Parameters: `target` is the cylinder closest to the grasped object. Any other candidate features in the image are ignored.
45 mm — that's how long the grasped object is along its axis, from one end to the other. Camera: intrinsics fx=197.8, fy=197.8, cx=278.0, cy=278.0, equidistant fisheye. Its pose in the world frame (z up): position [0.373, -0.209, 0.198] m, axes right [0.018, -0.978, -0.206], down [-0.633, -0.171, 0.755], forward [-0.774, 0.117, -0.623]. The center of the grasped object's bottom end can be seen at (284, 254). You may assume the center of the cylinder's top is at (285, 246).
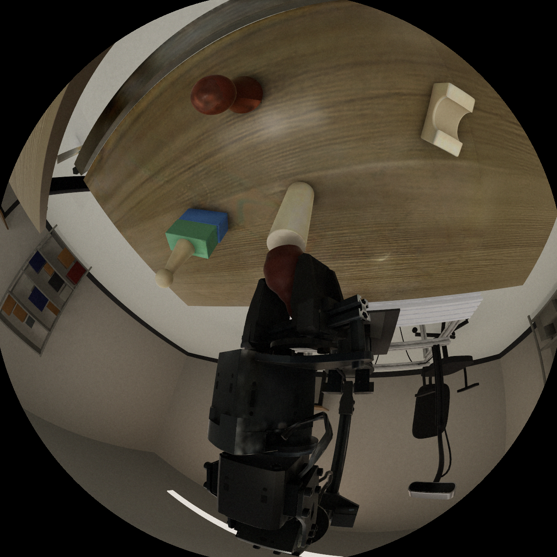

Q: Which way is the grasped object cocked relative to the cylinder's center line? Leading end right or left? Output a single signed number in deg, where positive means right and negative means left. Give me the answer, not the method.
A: -24
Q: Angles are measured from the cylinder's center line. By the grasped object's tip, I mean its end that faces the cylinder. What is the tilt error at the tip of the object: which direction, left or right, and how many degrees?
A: Left, 24°
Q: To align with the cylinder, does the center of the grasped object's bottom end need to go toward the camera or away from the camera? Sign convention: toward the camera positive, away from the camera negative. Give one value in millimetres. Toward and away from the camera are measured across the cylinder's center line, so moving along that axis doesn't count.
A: 0
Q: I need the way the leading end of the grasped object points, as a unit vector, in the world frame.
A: [0.29, 0.36, -0.89]
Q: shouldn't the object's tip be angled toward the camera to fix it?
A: no
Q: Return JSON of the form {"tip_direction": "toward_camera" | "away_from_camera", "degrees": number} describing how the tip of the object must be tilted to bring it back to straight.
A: {"tip_direction": "away_from_camera", "degrees": 14}
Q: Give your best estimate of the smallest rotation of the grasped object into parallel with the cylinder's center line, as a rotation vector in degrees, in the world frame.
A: [-21, 17, 0]
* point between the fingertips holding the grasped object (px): (292, 271)
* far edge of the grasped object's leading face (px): (280, 263)
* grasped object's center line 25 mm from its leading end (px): (290, 287)
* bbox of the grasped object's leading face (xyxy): [265, 244, 302, 263]
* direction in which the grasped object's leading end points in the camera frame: [-0.16, -0.91, 0.37]
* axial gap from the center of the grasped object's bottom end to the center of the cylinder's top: 8 mm
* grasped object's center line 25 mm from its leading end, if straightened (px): (276, 281)
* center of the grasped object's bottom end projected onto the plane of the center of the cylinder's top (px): (286, 246)
